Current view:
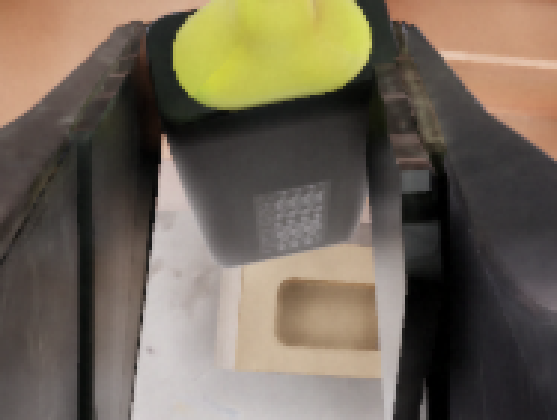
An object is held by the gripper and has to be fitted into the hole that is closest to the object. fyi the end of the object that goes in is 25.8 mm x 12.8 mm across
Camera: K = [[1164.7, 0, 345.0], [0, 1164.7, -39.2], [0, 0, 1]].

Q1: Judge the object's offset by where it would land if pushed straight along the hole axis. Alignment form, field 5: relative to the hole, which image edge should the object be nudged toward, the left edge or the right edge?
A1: Right edge
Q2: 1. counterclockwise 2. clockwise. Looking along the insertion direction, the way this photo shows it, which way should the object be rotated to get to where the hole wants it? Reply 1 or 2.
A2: 2
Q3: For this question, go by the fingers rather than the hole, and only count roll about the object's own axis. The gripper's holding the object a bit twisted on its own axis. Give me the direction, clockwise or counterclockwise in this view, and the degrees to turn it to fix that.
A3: Clockwise, 12°
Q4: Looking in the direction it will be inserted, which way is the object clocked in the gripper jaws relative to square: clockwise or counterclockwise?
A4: Counterclockwise
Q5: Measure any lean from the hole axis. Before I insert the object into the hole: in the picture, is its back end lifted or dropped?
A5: Lifted
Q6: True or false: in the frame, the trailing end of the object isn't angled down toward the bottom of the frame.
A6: True
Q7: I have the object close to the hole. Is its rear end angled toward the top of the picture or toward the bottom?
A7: Top
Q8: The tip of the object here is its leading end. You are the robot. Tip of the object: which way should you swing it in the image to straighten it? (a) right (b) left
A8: b
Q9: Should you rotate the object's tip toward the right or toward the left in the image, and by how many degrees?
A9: Toward the left, 11°
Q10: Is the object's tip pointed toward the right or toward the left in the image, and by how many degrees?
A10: Toward the right, 11°
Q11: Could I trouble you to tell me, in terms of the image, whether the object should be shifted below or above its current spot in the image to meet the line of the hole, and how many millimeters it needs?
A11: Below, 13.1 mm
